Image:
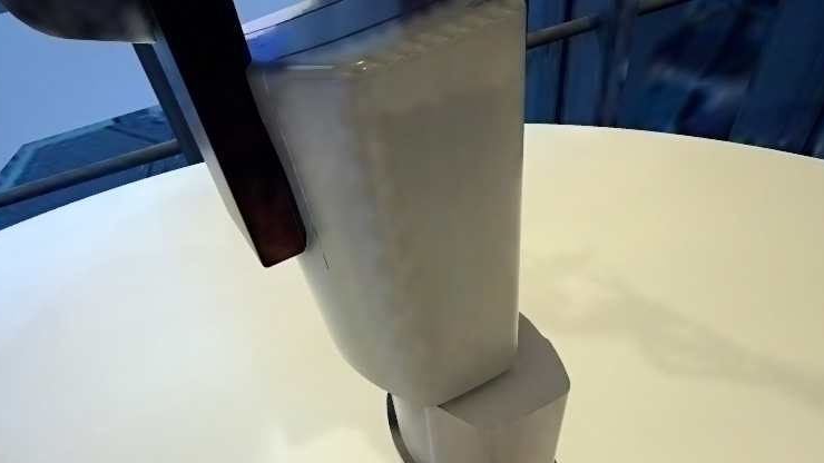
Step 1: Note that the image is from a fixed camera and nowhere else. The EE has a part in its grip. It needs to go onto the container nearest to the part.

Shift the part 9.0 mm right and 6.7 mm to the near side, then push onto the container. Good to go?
Not yet. Tilt the part's back end 3 deg right, pivoting on its leading end. Then make that move, and slide it straight on.
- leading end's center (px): (407, 314)
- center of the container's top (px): (460, 339)
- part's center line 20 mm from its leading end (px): (385, 213)
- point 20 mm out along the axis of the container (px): (454, 234)
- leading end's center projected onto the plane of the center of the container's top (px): (408, 322)
